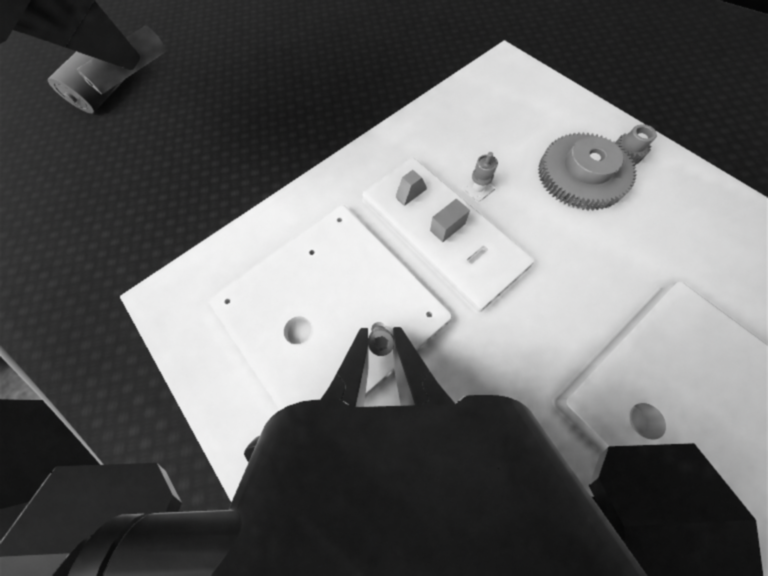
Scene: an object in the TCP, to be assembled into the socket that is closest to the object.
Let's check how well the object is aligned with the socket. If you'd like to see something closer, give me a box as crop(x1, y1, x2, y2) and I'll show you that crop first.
crop(330, 280, 430, 380)
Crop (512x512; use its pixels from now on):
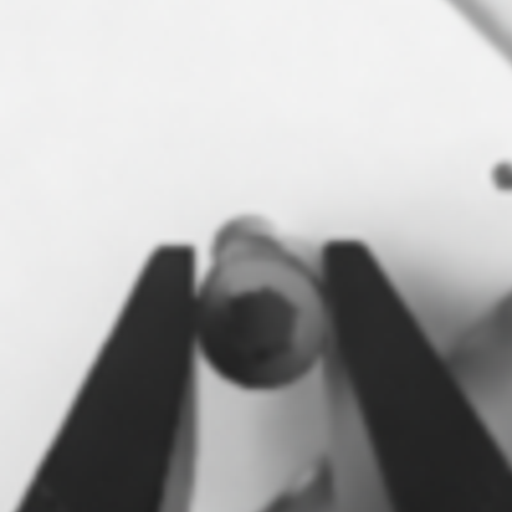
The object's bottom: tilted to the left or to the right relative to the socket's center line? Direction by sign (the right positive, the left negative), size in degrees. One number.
-5
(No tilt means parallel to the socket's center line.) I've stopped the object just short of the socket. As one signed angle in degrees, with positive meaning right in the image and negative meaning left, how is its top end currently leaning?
5°
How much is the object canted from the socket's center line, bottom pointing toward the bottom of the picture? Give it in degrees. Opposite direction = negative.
-24
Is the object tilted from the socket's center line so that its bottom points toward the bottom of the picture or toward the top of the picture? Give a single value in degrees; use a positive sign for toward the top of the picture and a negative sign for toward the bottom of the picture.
24
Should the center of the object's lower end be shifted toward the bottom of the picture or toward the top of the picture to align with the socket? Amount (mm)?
Up, 3 mm
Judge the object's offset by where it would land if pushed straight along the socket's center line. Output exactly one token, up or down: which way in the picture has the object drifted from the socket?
down
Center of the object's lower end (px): (253, 269)
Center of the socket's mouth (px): (250, 251)
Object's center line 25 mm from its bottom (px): (261, 318)
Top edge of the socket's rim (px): (250, 214)
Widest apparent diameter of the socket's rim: 76 px
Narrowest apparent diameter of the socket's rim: 74 px
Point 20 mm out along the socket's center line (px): (238, 206)
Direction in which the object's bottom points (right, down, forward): [-0.04, -0.05, 1.00]
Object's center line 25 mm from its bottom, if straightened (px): (238, 212)
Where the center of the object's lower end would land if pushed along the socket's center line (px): (255, 276)
